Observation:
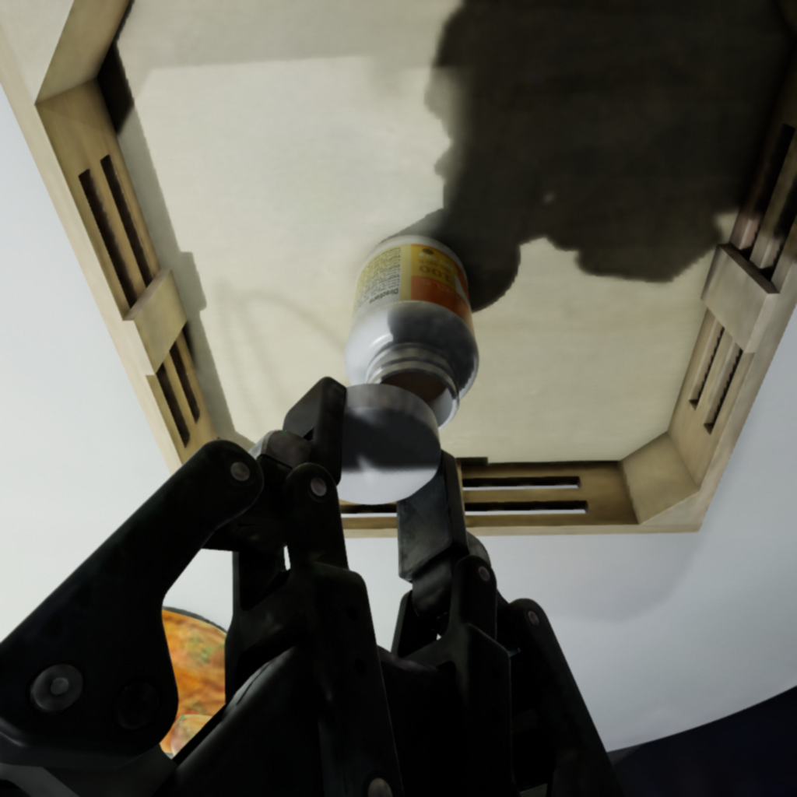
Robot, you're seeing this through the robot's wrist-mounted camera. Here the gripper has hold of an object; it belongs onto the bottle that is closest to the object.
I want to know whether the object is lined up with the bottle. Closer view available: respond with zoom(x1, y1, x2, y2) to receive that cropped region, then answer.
zoom(240, 170, 580, 510)
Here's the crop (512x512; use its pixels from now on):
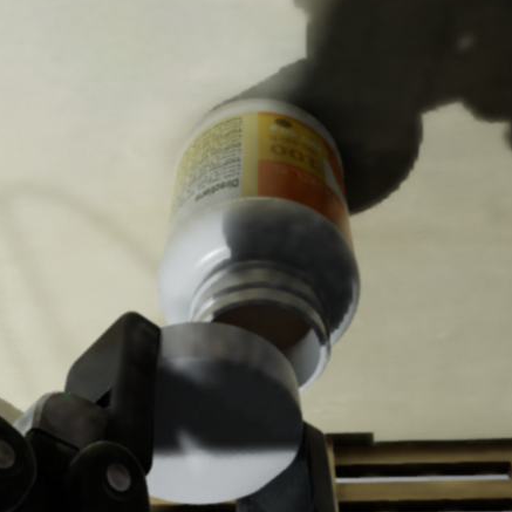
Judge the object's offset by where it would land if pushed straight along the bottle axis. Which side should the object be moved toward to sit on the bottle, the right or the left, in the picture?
right
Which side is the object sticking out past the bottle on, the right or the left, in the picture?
left
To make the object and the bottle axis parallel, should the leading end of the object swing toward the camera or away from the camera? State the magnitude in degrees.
0°
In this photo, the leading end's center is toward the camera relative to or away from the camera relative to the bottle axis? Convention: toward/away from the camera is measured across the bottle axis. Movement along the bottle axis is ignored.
toward
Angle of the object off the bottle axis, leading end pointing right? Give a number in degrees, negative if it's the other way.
-4
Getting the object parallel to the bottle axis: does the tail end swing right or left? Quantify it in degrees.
4° left
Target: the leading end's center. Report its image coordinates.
(200, 399)
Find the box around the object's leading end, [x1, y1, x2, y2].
[100, 321, 298, 467]
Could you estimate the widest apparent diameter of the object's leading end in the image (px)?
198
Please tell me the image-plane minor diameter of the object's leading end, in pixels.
146
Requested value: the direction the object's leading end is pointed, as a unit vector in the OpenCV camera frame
[-0.05, -0.63, 0.78]
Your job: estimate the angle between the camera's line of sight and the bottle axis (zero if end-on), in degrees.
39
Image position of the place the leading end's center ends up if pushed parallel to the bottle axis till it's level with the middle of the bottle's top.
(208, 289)
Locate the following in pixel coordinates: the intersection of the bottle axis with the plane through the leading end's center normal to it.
(258, 467)
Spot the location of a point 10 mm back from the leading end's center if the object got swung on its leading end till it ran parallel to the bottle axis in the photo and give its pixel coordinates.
(197, 433)
